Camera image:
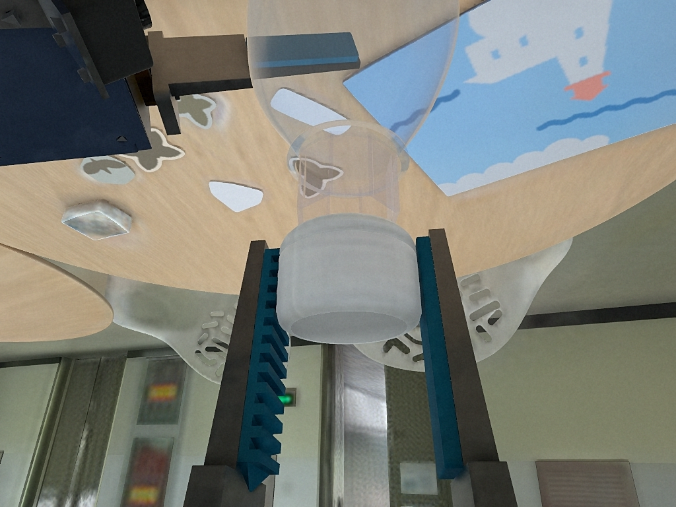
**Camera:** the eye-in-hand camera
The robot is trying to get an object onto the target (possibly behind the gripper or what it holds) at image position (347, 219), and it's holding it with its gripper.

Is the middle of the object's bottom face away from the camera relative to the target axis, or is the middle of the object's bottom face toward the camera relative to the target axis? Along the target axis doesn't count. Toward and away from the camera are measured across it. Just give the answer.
Toward
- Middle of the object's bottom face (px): (347, 243)
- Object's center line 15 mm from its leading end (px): (348, 300)
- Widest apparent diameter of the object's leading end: 129 px
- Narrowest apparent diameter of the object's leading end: 59 px
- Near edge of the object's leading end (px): (347, 209)
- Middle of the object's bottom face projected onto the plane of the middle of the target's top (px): (347, 215)
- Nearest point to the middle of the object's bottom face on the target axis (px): (347, 246)
